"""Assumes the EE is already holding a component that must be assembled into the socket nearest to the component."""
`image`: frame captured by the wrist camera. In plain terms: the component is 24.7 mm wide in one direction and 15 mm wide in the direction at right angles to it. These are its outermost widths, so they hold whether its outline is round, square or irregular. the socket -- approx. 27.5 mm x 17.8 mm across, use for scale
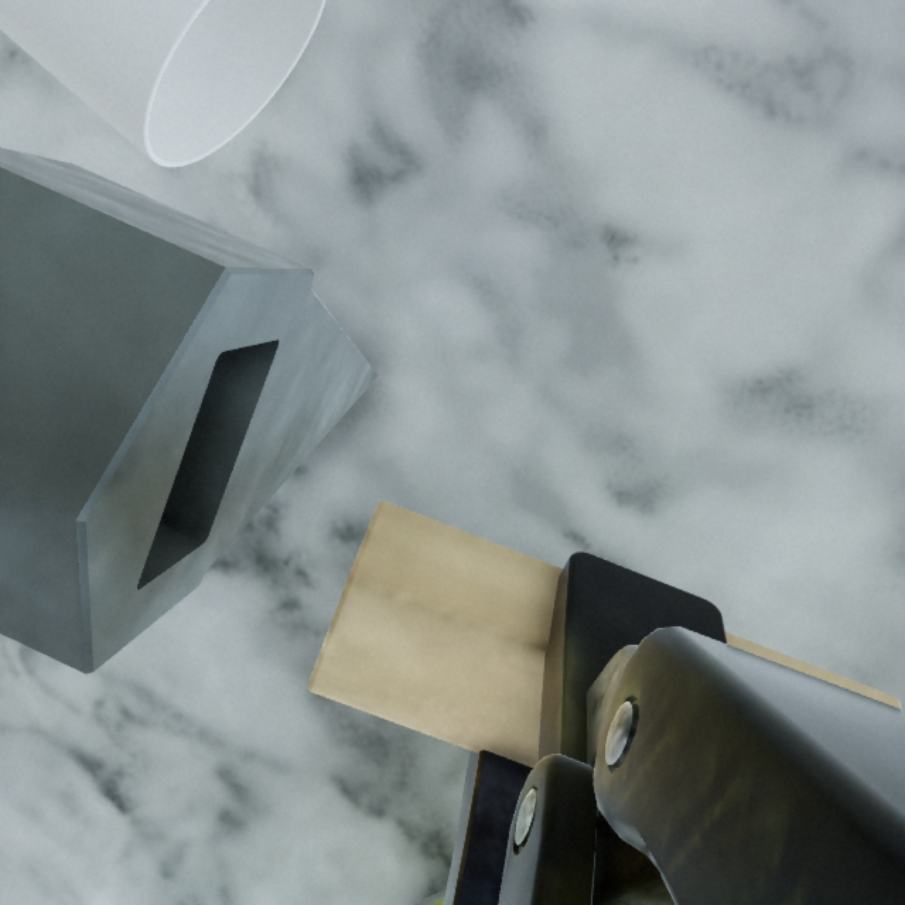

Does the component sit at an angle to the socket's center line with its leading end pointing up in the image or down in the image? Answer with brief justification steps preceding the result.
Leading end at (342, 595)
20 mm back along its center line: (481, 648)
If it were straight, that would be at (478, 658)
The difference has a component of 10.5 px up in the image
At about 7.63 px/mm, that's 10.5 / 7.63 = 1.4 mm
Its tail end leans asin(1.4 / 20) = 4° that way, so its leading end points down in the image
=> down
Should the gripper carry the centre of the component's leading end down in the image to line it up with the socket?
no
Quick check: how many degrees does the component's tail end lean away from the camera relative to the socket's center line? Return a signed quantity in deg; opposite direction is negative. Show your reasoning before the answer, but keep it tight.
If it were straight, the component would be seen about 84° from end-on
It's seen about 89° from end-on
Its tail end leans 89 - 84 = 5° away from the camera, so its leading end points toward the camera
=> 5
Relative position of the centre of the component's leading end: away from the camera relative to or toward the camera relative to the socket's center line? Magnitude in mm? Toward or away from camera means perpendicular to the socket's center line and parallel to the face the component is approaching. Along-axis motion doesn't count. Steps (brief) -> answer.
Leading end at (342, 595), socket at (211, 458)
Gap along the axis ≈ 17.5 mm
Pushed straight in, it lands at (224, 541)
Its miss has a component of 48.0 px away from the camera
Scale that way ≈ 2.19 px/mm
Offset = 48.0 / 2.19 = 21.9 mm
=> away, 21.9 mm
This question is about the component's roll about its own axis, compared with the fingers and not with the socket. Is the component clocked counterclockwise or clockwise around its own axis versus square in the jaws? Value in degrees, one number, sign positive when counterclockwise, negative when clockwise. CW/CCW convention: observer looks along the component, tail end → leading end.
8
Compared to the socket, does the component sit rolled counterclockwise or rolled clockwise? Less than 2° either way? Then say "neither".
counterclockwise
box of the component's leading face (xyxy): [304, 496, 380, 692]
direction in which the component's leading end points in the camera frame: [-0.93, -0.36, -0.05]
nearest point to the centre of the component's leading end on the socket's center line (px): (354, 524)
